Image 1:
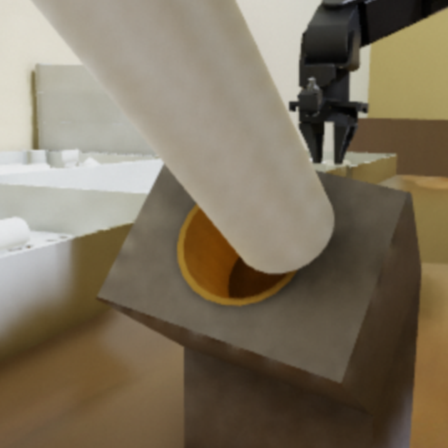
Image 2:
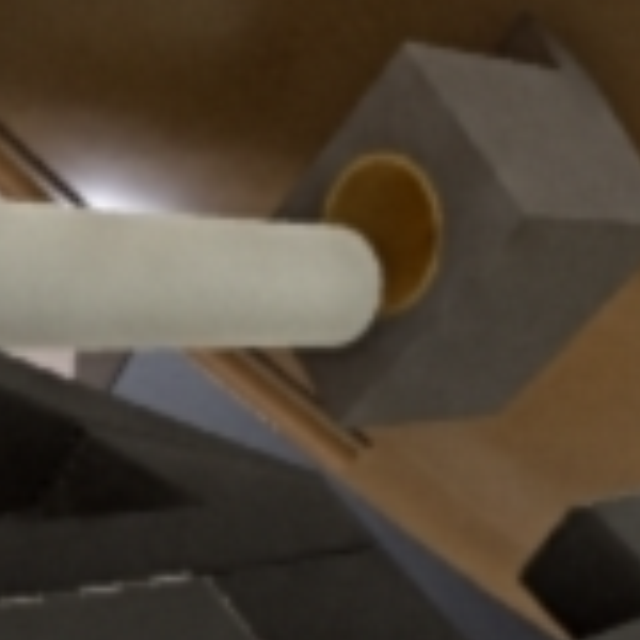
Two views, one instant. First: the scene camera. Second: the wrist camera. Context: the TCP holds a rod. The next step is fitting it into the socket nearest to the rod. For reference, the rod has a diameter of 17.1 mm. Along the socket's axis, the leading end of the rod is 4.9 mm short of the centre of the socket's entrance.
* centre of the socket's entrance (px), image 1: (242, 239)
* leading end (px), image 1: (283, 226)
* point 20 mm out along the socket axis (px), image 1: (198, 186)
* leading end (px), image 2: (332, 285)
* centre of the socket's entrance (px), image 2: (379, 234)
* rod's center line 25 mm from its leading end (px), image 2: (220, 282)
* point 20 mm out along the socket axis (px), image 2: (280, 229)
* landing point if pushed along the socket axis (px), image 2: (355, 286)
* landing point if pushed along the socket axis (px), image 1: (290, 237)

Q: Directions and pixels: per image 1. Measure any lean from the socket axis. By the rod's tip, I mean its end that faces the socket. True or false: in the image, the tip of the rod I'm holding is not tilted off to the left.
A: True

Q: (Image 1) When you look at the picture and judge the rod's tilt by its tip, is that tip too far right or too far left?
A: The tip is too far right.

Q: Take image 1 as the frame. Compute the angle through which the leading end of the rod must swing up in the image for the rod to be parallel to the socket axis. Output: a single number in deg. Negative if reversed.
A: 6
